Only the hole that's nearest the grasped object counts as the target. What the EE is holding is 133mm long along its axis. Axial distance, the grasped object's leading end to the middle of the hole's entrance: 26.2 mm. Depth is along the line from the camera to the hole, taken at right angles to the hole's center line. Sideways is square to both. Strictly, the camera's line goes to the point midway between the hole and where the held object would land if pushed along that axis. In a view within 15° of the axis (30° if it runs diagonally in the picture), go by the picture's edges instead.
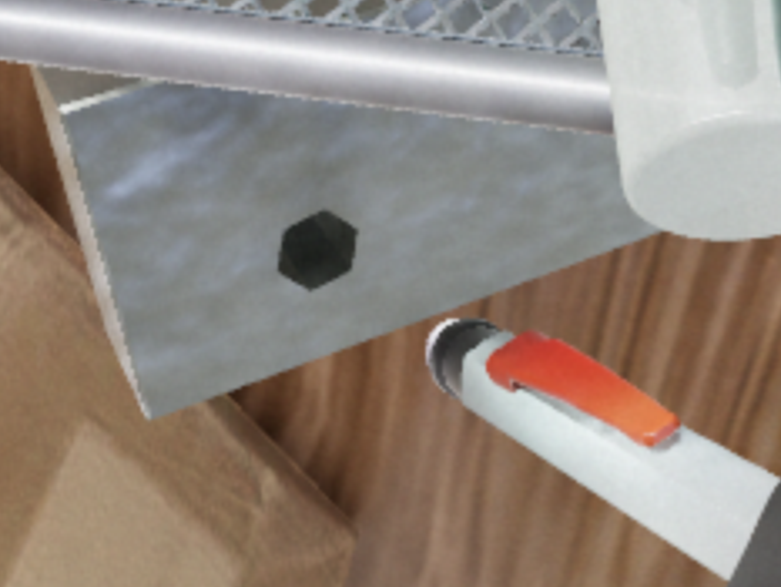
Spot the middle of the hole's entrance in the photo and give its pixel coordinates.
(317, 250)

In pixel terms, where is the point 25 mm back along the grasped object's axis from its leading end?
(558, 412)

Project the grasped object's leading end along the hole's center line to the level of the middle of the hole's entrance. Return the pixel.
(366, 234)

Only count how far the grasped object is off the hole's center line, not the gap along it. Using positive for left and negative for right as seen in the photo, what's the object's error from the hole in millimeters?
-5 mm

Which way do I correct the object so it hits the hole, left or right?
left

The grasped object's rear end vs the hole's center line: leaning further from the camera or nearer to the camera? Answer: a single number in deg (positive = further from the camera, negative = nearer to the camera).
-14

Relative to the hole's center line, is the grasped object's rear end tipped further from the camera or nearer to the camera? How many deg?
14 degrees nearer

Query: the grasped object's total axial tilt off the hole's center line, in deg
16
